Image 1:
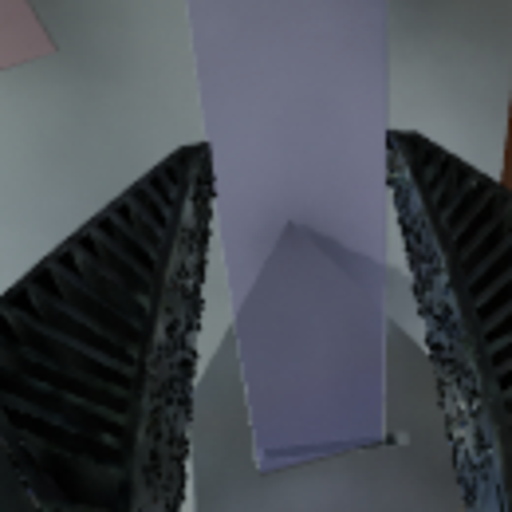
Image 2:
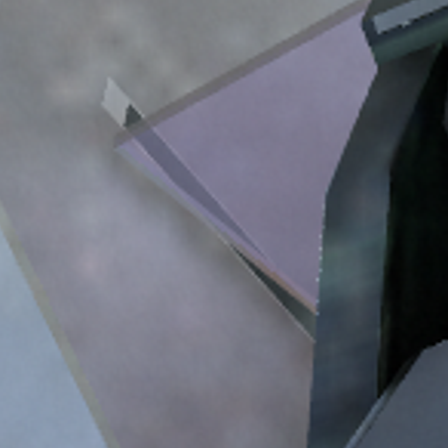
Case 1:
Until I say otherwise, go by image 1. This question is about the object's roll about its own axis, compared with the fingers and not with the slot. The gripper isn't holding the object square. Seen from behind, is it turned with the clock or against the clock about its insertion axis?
It's turned against the clock.
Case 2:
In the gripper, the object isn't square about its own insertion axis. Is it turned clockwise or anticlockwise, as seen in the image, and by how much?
anticlockwise, 14.0°
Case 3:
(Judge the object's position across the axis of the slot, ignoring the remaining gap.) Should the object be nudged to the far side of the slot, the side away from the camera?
Yes
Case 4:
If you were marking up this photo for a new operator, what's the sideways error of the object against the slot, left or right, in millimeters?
Left, 1.8 mm
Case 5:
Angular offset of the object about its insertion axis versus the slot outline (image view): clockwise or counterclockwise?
counterclockwise
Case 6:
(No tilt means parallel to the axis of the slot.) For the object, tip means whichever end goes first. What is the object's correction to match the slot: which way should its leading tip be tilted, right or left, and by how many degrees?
Left, 2.4 degrees
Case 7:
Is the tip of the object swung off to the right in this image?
Yes.
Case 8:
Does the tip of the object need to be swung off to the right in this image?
No.
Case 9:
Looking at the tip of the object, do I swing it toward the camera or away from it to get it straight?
Toward
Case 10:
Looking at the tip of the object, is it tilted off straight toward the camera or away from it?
Away
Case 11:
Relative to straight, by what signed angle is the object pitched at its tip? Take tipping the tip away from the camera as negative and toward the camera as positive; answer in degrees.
-2.3°
